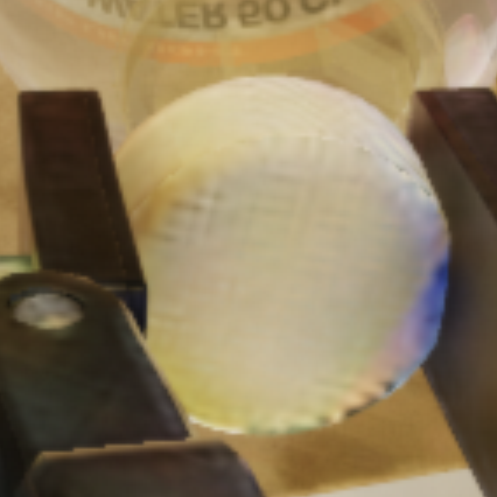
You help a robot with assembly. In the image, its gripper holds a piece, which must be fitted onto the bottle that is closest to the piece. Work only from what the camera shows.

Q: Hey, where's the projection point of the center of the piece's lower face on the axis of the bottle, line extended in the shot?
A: [304, 220]
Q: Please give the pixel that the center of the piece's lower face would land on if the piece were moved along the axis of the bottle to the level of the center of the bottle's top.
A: [250, 178]
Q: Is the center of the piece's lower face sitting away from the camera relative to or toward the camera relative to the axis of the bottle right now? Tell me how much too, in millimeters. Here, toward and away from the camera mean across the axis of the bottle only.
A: away, 0.2 mm
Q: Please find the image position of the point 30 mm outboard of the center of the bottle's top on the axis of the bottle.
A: [343, 437]
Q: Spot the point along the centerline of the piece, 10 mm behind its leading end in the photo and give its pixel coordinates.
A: [279, 291]
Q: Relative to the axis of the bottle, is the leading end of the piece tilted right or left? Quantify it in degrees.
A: left, 5°
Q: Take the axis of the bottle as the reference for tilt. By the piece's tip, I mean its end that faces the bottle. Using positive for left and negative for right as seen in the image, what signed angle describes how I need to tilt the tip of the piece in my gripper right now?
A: -5°
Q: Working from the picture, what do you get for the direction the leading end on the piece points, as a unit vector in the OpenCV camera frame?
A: [0.00, -0.41, 0.91]
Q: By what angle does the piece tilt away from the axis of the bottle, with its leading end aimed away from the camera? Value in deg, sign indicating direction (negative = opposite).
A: 12
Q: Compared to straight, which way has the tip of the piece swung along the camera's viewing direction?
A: Away from the camera
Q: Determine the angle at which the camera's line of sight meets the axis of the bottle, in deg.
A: 42°
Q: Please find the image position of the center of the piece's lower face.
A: [258, 228]
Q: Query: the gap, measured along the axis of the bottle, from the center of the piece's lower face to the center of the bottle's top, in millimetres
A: 6.4 mm
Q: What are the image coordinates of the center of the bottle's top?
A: [295, 170]
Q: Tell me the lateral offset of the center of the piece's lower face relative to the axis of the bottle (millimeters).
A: 3.9 mm
